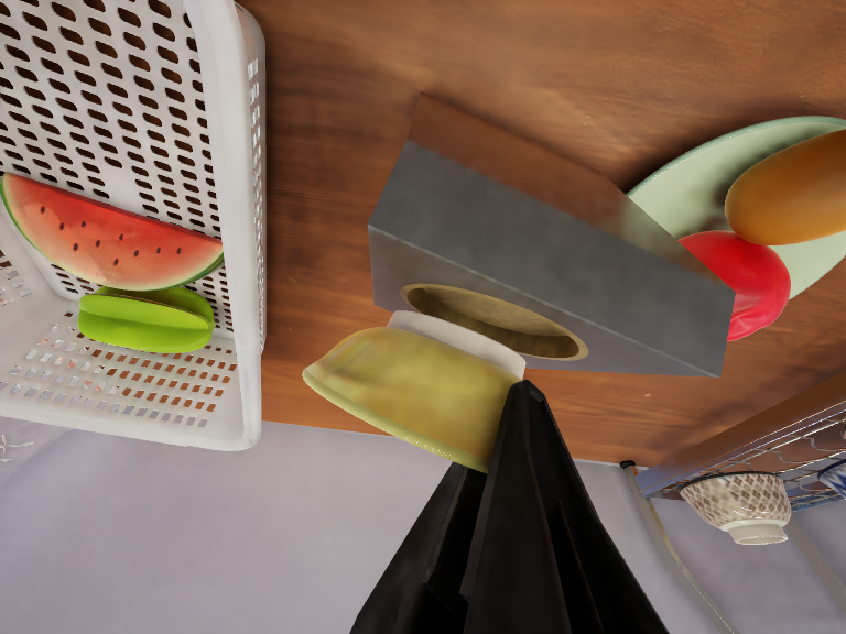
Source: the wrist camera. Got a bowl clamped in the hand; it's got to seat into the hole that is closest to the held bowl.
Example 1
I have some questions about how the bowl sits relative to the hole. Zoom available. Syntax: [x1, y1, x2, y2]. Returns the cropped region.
[260, 100, 670, 510]
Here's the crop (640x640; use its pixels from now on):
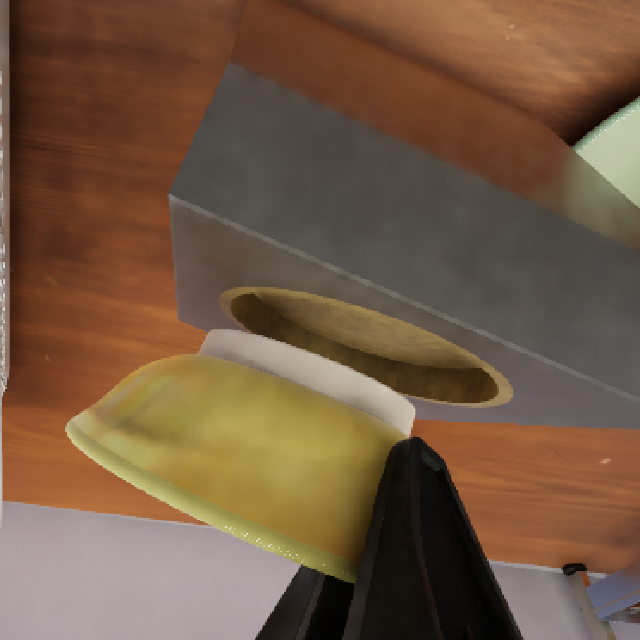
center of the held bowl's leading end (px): x=308, y=372
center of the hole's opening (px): x=352, y=353
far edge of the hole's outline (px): x=341, y=375
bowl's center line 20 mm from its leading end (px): x=285, y=431
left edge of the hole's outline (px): x=230, y=311
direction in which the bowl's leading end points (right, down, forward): [0.37, -0.91, 0.18]
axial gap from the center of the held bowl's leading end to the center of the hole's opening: 12.2 mm
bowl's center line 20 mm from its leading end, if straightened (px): x=286, y=432
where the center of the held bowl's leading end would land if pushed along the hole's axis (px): x=321, y=337
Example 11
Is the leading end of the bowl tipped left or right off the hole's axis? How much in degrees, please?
1° right
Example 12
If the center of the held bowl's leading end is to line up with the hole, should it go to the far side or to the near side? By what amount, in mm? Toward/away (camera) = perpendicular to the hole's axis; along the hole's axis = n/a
Hard to tell from this view: probably between 5.0 mm to the far side and 15.0 mm to the far side. I'd look again from closer, or from another side.
